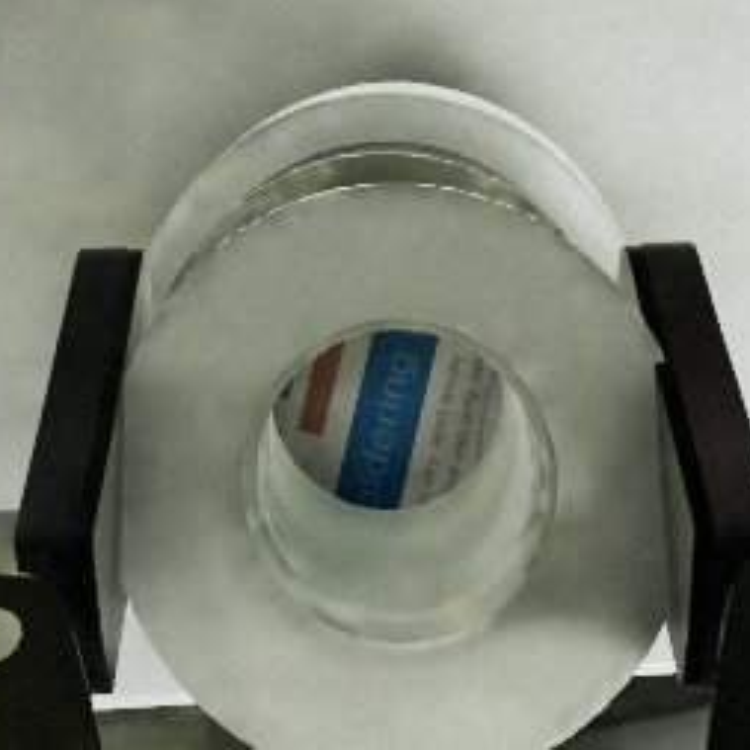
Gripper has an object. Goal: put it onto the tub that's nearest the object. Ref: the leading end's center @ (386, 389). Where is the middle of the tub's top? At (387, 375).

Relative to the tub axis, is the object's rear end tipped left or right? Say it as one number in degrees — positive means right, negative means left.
0
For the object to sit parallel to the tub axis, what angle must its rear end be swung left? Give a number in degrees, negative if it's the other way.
0
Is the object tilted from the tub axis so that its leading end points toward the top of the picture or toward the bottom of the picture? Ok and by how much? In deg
1° down
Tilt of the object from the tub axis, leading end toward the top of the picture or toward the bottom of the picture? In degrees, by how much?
1° down
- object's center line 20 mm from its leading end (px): (390, 428)
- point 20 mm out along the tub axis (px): (390, 415)
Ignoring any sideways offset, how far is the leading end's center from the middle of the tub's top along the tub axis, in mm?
Can't tell exactly from nearly end-on: roughly 2 to 22 mm. A side view would settle it.
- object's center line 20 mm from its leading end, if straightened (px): (389, 432)
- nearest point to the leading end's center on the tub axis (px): (388, 389)
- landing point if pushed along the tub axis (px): (385, 375)
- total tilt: 1°
